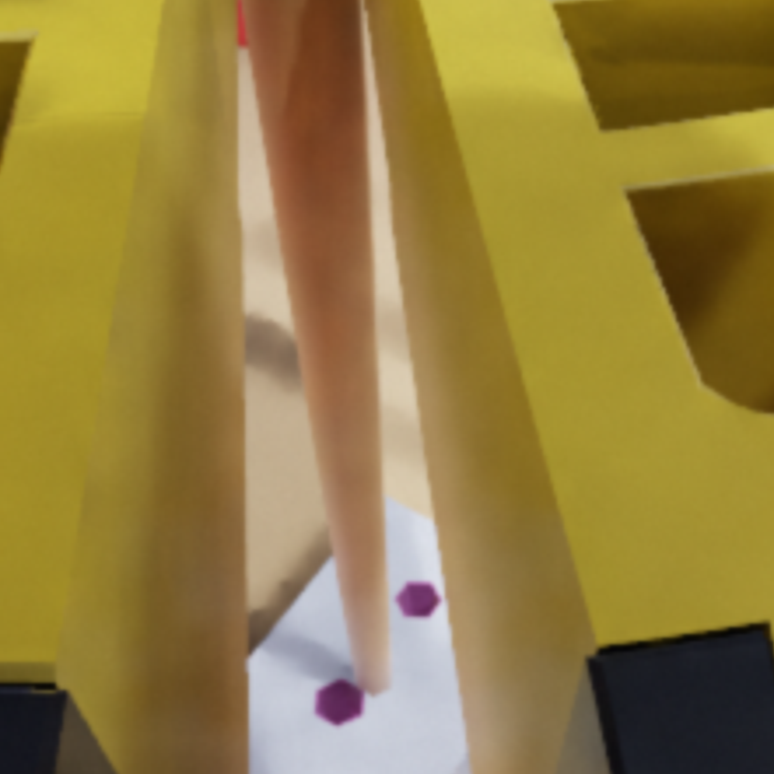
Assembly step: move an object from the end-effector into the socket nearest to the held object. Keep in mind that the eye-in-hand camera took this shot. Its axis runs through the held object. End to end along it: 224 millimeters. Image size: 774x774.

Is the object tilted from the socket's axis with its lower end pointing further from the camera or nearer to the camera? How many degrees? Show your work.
Lower end at (374, 680)
50 mm back along its center line: (363, 582)
If it were straight, that would be at (349, 548)
The difference has a component of 35.2 px nearer to the camera
At about 8.29 px/mm, that's 35.2 / 8.29 = 4.2 mm
Its upper end leans asin(4.2 / 50) = 5° that way, so its lower end points further from the camera
So: 5° further

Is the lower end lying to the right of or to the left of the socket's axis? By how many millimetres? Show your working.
Lower end at (374, 680), socket at (339, 702)
Gap along the axis ≈ 7.5 mm
Pushed straight in, it lands at (377, 695)
Its miss has a component of 38.4 px to the right
Scale that way ≈ 7.92 px/mm
Offset = 38.4 / 7.92 = 4.8 mm
So: 4.8 mm right

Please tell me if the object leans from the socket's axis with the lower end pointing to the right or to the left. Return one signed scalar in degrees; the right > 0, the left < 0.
-1
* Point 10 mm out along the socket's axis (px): (334, 681)
